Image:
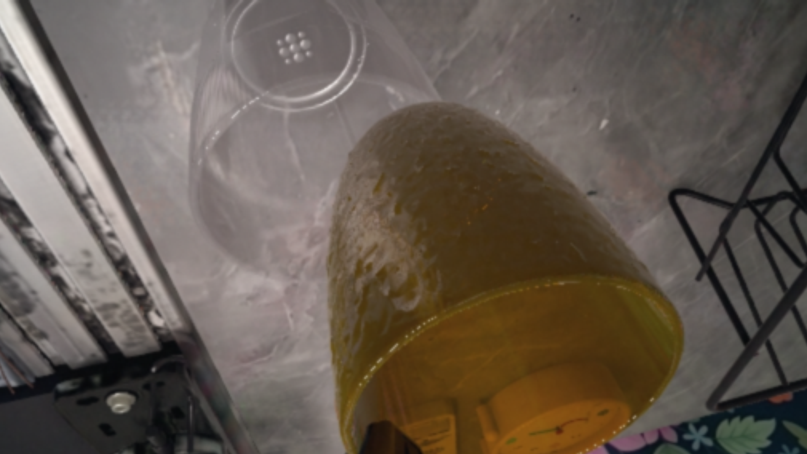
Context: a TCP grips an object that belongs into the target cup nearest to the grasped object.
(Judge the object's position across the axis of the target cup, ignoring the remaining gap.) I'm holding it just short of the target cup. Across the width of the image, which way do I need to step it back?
To the left.

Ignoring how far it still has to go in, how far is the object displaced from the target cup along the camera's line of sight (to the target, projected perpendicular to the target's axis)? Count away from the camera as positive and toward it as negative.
-3 mm

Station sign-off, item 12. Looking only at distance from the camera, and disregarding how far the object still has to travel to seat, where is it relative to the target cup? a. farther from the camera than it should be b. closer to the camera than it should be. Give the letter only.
b

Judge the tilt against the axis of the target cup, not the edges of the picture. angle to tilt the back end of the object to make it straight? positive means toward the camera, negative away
-6°
